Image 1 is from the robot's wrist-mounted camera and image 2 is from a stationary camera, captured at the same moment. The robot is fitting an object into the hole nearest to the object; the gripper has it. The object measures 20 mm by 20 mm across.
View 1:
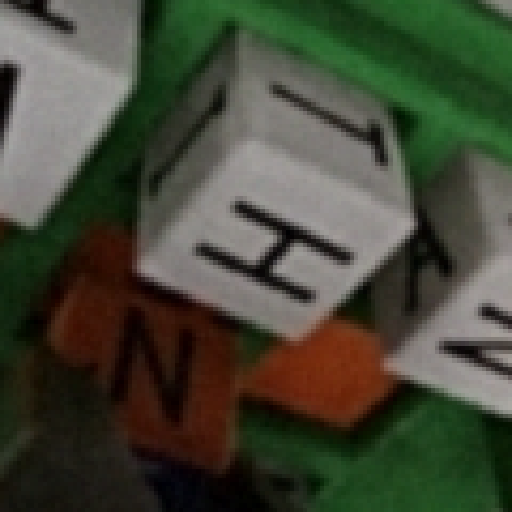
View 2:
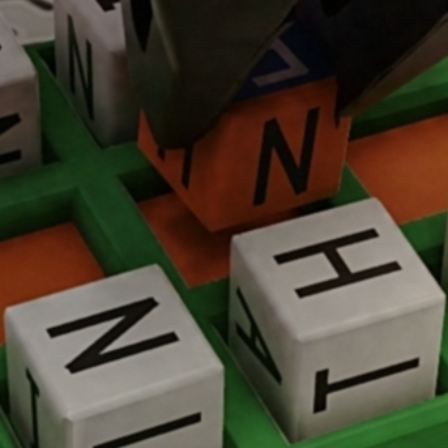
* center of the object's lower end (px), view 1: (131, 351)
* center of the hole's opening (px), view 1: (134, 317)
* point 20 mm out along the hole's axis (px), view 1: (124, 452)
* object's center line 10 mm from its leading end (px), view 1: (118, 416)
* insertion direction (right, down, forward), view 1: [0.06, -0.57, 0.82]
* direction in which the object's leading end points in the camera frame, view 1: [0.14, -0.53, 0.84]
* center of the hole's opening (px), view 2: (233, 205)
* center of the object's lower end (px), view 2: (237, 173)
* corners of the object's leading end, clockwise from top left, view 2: (133, 147), (263, 111), (342, 198), (209, 238)
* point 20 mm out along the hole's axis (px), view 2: (236, 87)
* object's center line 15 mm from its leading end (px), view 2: (249, 80)
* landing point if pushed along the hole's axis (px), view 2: (236, 206)
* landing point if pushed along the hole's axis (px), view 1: (134, 315)
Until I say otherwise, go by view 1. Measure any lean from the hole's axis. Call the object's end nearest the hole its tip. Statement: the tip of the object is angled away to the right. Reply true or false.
true
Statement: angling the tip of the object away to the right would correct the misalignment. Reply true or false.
false
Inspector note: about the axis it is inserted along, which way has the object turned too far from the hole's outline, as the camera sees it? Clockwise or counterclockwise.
counterclockwise
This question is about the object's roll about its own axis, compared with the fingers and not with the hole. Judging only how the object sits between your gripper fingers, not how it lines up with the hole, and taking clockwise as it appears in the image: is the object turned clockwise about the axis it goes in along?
No
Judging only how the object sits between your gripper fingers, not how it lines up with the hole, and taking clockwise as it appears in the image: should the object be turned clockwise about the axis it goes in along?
Yes
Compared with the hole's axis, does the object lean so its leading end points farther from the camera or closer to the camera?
farther
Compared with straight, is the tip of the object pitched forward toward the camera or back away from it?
The tip is pitched back away from the camera.
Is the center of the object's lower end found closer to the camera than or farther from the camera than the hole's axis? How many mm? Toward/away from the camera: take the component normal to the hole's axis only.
closer, 0.4 mm
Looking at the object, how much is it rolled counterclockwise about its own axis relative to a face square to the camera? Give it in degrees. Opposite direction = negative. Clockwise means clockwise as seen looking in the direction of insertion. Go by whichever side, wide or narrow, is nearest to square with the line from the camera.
-15
